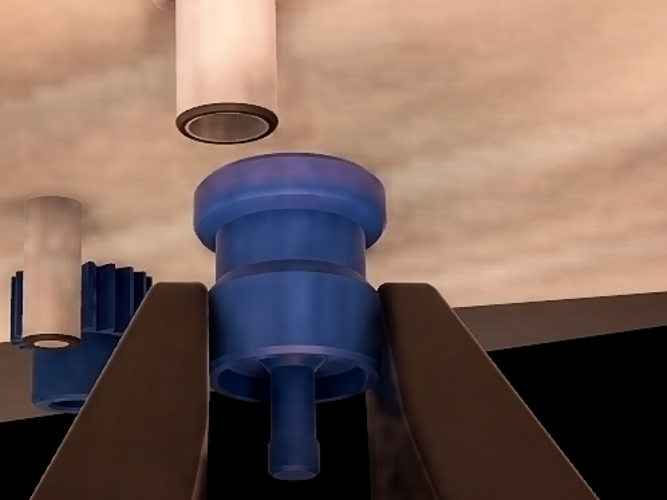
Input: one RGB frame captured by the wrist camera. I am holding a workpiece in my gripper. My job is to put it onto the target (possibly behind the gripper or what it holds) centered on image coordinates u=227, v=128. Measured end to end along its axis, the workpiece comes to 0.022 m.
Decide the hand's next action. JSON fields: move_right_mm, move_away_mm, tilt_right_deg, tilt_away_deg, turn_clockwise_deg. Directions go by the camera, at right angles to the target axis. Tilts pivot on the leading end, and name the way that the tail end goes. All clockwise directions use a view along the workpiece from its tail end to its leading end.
{"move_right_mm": -4.8, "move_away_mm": 7.7, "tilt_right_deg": 0, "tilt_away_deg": 6, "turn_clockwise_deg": 0}
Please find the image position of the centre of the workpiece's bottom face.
[289, 192]
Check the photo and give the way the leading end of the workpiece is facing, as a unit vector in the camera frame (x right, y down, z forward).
[0.00, -0.94, 0.33]
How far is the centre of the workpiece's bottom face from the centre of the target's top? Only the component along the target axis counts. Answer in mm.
8.2 mm
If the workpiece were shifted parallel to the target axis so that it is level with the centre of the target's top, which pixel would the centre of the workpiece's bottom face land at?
[286, 90]
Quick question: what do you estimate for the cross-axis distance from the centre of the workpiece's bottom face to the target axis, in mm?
9.1
